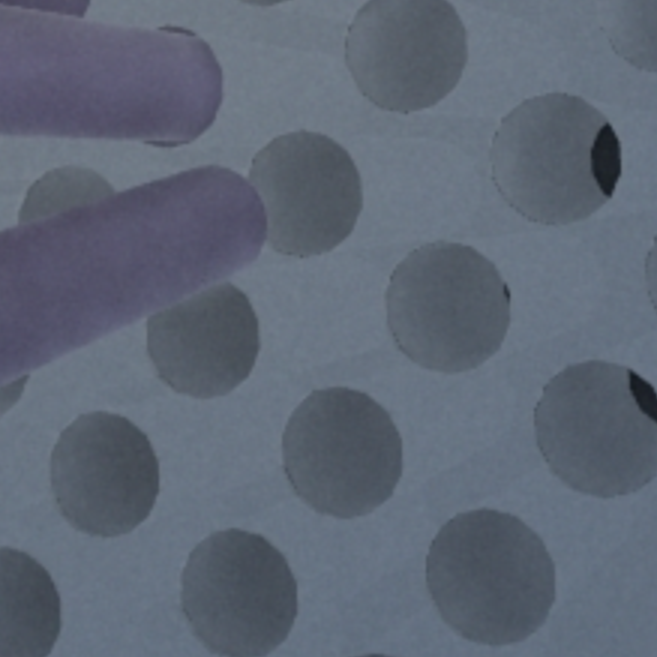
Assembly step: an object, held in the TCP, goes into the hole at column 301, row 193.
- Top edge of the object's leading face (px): (214, 162)
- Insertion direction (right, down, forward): [0.40, 0.11, 0.91]
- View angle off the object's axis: 22.2°
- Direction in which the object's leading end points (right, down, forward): [0.42, -0.01, 0.91]
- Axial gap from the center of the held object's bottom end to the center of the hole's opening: 0.003 m
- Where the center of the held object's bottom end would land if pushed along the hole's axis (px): (234, 218)
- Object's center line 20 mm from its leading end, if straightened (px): (123, 225)
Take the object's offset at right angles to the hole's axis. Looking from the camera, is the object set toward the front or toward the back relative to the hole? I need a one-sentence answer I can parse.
It is set toward the back.
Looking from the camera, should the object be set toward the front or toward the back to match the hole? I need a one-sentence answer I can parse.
It should be set toward the front.
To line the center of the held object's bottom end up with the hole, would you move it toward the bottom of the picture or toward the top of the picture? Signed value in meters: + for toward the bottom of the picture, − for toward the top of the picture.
-0.002
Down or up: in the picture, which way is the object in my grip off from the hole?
down
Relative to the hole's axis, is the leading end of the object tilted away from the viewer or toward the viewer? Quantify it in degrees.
2.1° toward
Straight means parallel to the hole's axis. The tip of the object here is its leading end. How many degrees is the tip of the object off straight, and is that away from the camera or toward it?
2.1°, toward the camera
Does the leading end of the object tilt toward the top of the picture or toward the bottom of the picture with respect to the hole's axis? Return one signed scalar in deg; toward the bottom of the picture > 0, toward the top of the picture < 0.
-6.6
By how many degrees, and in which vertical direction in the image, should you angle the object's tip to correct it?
6.6° down
